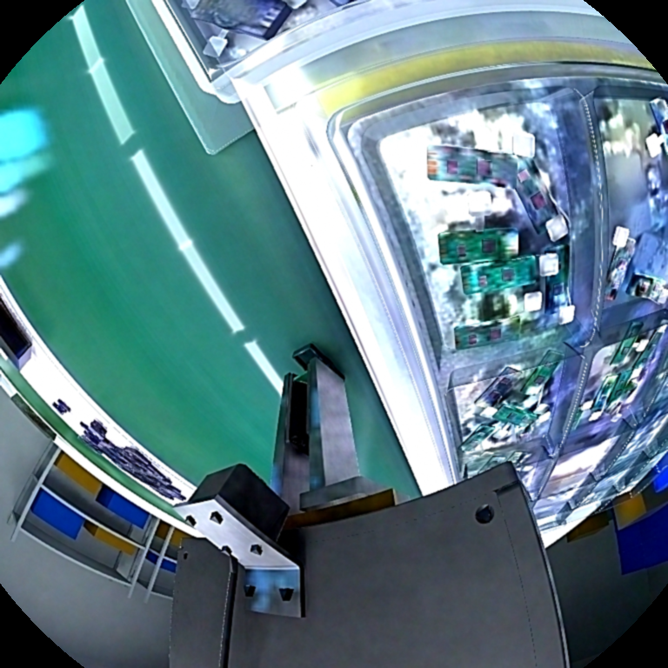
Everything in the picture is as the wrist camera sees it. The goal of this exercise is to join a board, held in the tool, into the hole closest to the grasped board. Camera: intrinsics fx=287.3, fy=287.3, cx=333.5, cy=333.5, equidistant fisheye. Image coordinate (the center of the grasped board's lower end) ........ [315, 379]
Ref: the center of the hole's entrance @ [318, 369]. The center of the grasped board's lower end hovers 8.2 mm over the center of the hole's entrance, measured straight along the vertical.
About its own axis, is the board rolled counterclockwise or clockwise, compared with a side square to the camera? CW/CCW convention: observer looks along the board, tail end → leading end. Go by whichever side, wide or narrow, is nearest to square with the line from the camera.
Counterclockwise

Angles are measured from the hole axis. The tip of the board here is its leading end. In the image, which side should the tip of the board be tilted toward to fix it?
Right

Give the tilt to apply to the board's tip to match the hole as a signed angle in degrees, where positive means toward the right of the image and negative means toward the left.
+28°

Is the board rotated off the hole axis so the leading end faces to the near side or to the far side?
Near side

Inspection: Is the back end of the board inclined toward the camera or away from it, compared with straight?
The back end is inclined 13° away from the camera.
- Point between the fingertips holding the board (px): [314, 379]
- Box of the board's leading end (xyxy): [292, 369, 337, 387]
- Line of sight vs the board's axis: 66°
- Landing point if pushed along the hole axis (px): [318, 369]
